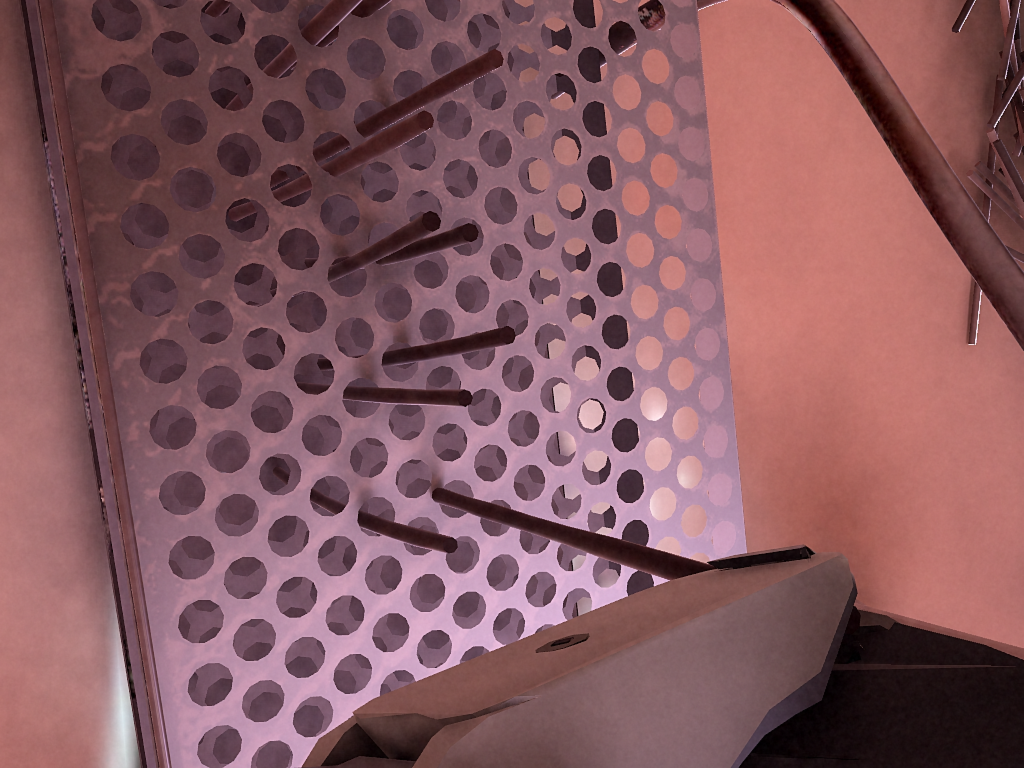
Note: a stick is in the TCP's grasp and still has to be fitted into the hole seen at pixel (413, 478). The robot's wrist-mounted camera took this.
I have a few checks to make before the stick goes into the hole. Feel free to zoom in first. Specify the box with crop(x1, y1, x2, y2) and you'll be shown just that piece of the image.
crop(390, 380, 560, 550)
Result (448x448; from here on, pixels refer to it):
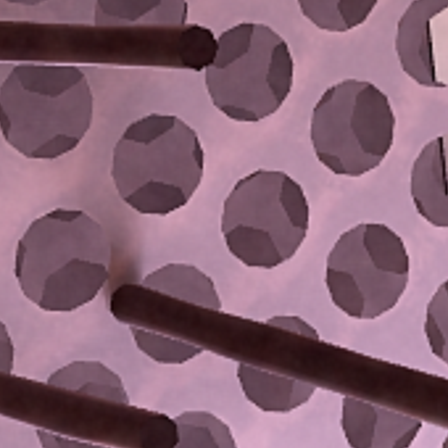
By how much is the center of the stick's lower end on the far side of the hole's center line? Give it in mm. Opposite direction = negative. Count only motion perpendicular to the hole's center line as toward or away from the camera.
6.4
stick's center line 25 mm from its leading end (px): [244, 338]
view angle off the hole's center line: 25°
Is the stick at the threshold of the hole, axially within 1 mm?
yes
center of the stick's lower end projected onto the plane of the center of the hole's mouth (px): [127, 303]
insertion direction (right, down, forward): [-0.50, -0.02, 0.87]
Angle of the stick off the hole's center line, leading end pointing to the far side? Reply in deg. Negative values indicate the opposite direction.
7
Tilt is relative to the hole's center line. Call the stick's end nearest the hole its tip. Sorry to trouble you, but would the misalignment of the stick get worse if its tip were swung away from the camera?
Yes
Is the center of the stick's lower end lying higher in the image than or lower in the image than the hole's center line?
lower
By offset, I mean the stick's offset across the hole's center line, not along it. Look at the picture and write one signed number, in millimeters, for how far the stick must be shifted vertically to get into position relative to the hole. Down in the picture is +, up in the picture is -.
-1.8 mm
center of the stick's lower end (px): [129, 303]
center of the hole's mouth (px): [62, 260]
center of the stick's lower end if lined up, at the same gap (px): [64, 261]
